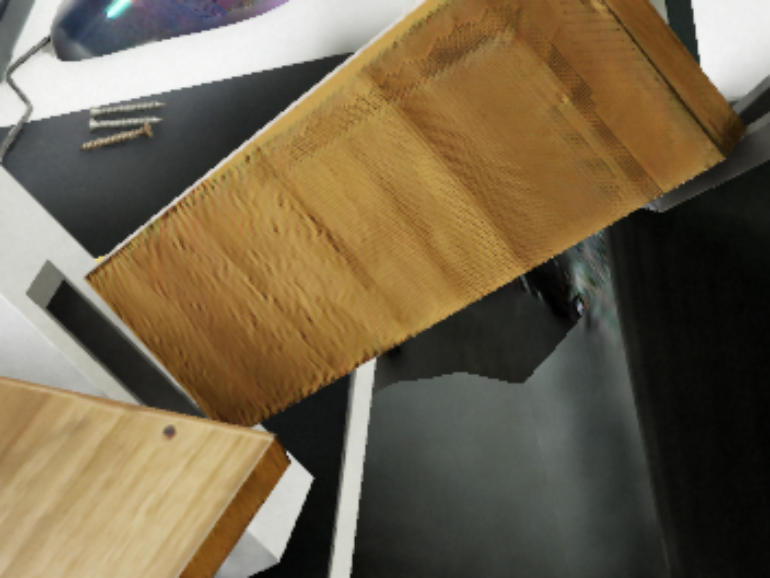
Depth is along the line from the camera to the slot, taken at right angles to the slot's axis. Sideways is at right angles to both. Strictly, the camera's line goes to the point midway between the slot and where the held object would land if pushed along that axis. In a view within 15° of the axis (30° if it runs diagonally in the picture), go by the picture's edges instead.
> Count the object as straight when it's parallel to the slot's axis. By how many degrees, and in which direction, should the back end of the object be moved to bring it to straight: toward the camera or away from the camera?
13.8°, away from the camera
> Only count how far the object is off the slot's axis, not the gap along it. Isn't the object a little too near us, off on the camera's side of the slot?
No
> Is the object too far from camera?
Yes
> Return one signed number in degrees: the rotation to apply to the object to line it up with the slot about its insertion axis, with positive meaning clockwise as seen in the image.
-9.3
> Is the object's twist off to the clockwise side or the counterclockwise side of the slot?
clockwise
